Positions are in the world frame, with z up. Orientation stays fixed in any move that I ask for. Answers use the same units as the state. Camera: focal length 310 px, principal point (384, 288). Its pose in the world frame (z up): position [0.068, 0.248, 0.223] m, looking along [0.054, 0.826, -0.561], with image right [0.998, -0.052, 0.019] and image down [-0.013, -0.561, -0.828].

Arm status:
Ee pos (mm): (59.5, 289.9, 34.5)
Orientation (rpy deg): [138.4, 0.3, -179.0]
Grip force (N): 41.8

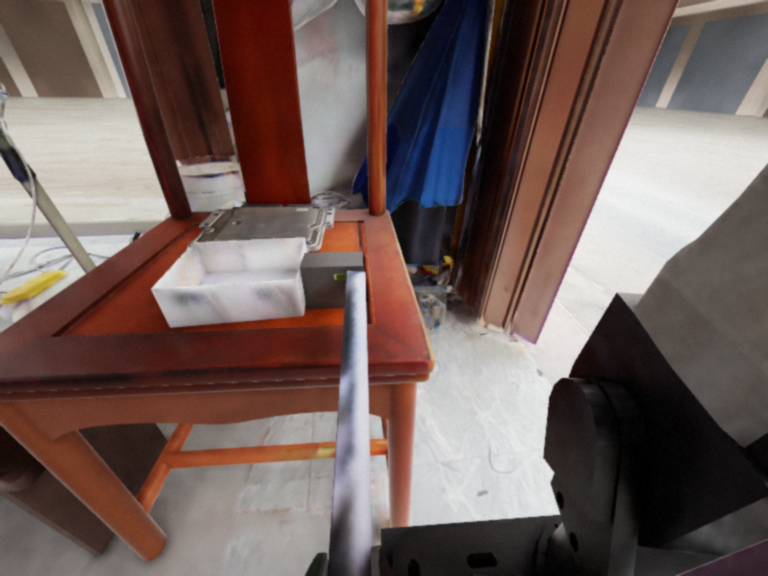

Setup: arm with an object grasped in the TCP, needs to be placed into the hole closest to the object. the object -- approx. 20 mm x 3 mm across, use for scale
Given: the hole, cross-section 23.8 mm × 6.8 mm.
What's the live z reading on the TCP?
34.5
